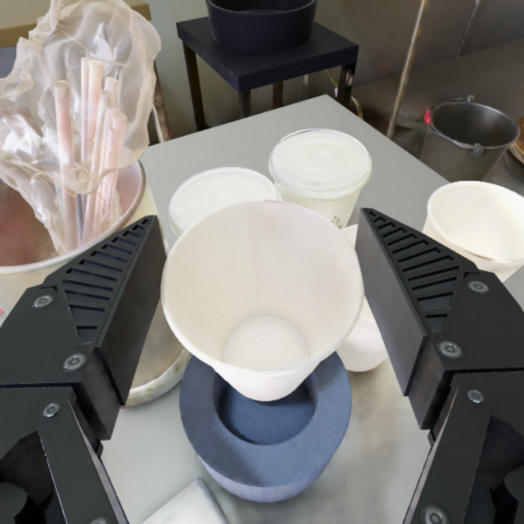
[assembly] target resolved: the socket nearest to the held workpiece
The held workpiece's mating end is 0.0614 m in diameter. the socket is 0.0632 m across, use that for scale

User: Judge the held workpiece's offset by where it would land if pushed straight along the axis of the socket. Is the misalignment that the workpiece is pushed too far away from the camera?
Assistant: Yes
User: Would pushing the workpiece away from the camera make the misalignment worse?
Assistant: Yes
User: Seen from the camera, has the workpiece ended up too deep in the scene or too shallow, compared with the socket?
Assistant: Too deep
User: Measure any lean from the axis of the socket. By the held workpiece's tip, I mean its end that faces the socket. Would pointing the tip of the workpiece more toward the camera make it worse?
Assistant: No
